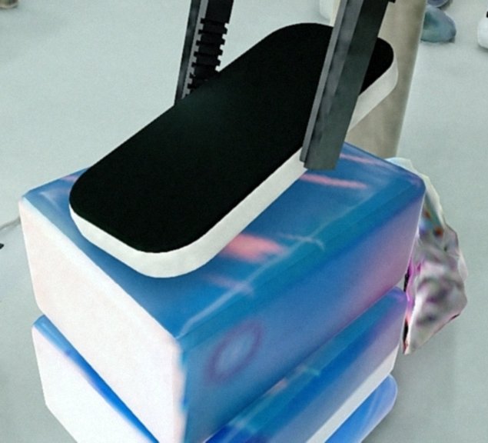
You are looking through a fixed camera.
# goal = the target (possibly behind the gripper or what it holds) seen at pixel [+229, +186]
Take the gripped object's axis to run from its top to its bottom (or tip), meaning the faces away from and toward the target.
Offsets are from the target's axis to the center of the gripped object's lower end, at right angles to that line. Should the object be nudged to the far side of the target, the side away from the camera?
Yes

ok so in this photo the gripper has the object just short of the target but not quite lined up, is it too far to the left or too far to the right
too far to the right

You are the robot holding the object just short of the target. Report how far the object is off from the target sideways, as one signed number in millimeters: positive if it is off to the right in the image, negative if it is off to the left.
+7 mm

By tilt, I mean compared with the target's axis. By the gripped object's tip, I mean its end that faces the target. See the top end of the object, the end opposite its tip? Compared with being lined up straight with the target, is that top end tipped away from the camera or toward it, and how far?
Toward the camera, 9 degrees.

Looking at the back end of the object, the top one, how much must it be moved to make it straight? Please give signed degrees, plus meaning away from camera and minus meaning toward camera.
+9°

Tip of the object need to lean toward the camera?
Yes

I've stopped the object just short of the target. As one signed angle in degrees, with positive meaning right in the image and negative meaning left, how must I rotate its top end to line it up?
16°

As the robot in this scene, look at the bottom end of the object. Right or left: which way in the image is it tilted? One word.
right

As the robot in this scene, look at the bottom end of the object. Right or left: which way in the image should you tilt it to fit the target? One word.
left
